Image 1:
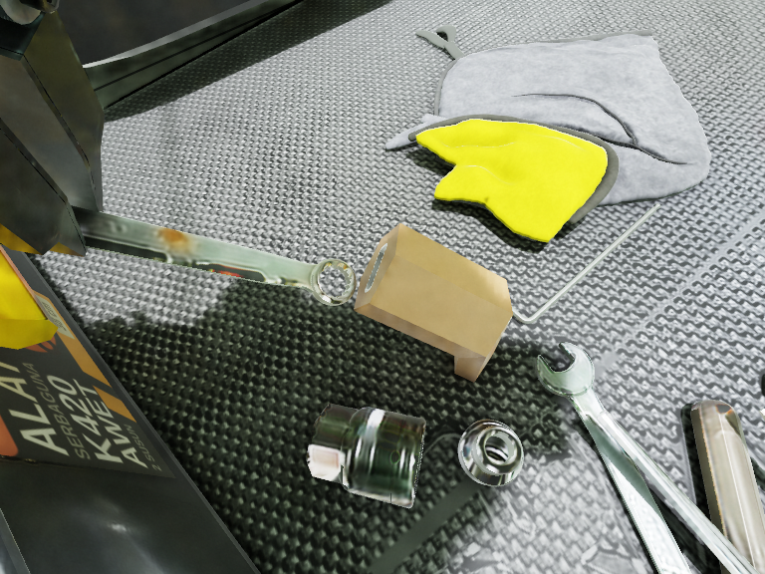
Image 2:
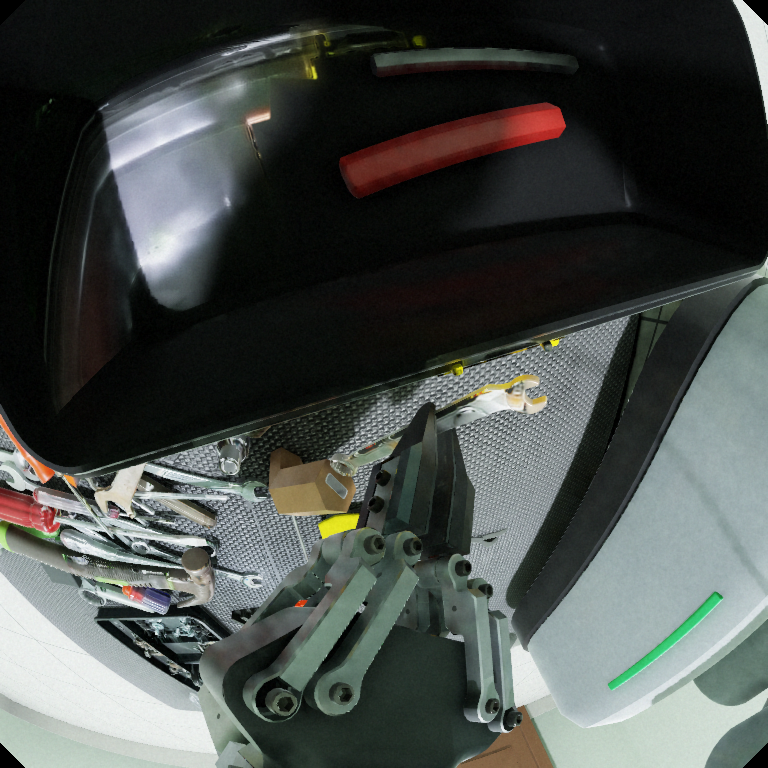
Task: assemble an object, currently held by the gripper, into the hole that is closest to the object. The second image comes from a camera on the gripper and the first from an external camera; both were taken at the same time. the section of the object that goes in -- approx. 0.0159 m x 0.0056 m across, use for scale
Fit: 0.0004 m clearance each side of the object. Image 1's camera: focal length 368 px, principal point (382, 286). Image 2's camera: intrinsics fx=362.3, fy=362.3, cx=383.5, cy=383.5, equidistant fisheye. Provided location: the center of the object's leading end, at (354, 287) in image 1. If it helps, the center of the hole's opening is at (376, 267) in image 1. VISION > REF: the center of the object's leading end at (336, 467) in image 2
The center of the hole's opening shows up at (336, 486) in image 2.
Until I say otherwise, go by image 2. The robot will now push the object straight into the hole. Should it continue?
No. Tilt the object's back end 5° toward the bottom of the picture and 13° to the far side, pivoting on its leading end. Shift the object 10.3 mm toward the bottom of the picture. Then push it straight in.
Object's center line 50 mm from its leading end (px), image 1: (197, 248)
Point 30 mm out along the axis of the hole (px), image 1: (292, 227)
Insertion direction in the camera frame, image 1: [0.87, 0.42, 0.26]
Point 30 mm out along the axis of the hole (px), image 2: (377, 479)
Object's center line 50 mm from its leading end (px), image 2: (391, 446)
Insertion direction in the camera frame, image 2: [-0.78, 0.29, 0.55]
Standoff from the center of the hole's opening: 2.8 mm
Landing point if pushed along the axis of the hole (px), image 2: (333, 468)
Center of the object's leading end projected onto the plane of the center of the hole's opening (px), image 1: (361, 290)
